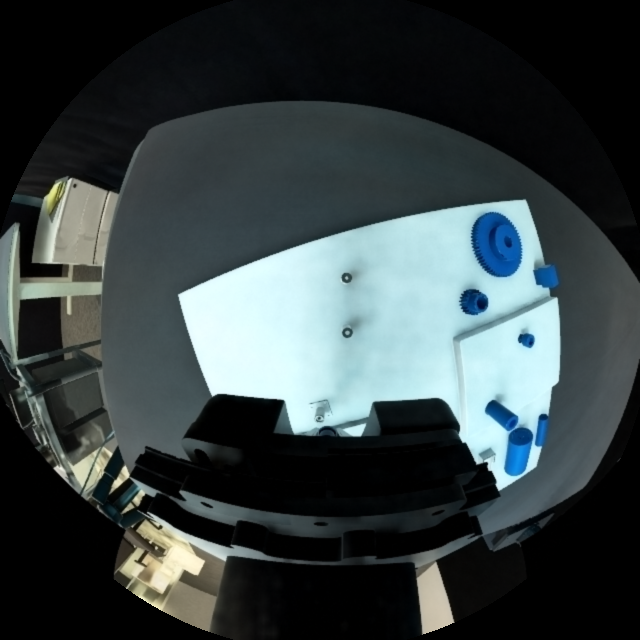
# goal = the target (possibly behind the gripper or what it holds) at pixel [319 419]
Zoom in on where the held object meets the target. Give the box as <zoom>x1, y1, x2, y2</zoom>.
<zoom>260, 380, 360, 480</zoom>
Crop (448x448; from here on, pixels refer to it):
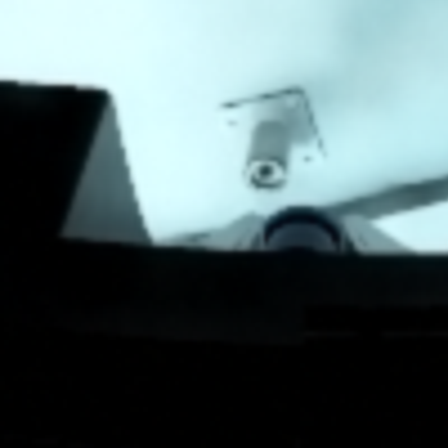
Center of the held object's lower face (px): [301, 241]
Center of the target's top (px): [265, 176]
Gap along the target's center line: 0.0206 m
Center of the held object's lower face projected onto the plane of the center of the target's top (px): [305, 179]
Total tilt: 7.5°
